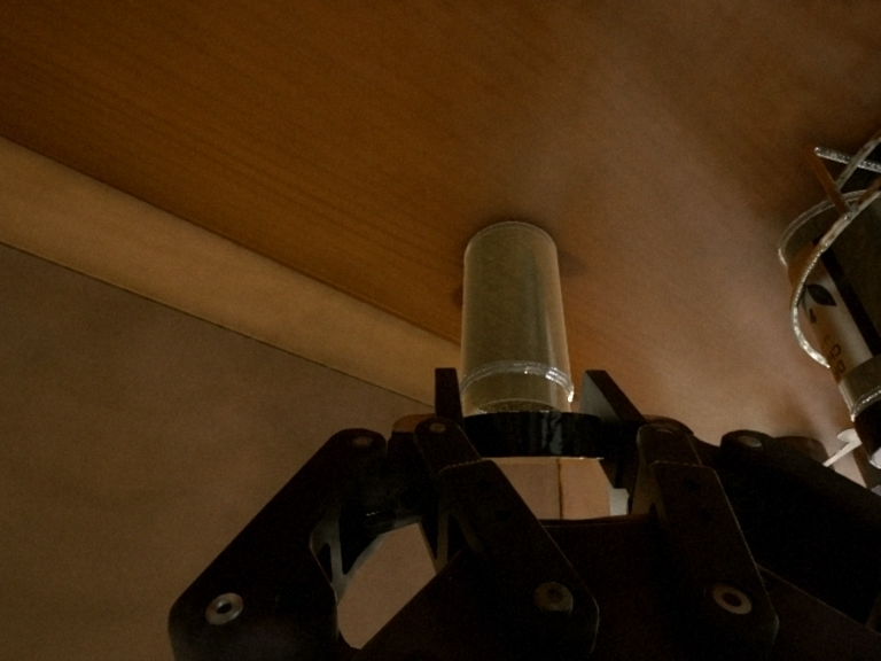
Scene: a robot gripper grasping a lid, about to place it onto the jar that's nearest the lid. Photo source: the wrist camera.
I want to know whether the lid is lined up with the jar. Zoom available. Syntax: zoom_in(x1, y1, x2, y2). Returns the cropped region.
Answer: zoom_in(450, 270, 690, 510)
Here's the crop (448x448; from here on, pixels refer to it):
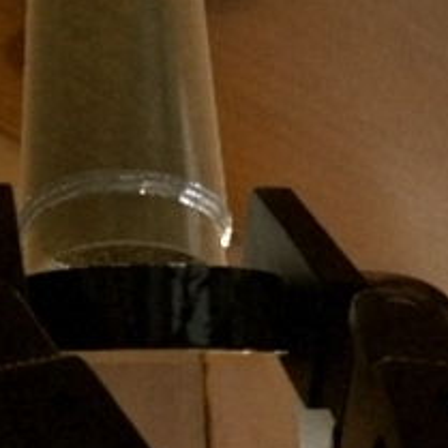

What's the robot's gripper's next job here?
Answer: Swing the lid's rear end 19° nearer to the camera, pivoting on its leading end. Move the lid 3 mm to the left and 26 mm further from the camera. Then guide it straight on.

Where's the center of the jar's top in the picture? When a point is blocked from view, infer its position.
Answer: [124, 290]

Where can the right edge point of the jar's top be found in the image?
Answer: [229, 288]

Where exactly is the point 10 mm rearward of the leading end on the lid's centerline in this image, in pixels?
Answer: [146, 343]

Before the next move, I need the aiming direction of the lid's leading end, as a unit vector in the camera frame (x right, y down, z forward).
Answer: [0.00, -0.95, 0.30]

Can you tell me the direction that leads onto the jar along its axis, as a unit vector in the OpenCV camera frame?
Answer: [0.06, -0.80, 0.59]

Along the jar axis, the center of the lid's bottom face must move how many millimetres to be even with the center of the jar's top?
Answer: 11 mm

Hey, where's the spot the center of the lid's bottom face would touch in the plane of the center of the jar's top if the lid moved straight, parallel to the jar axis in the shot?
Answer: [140, 224]
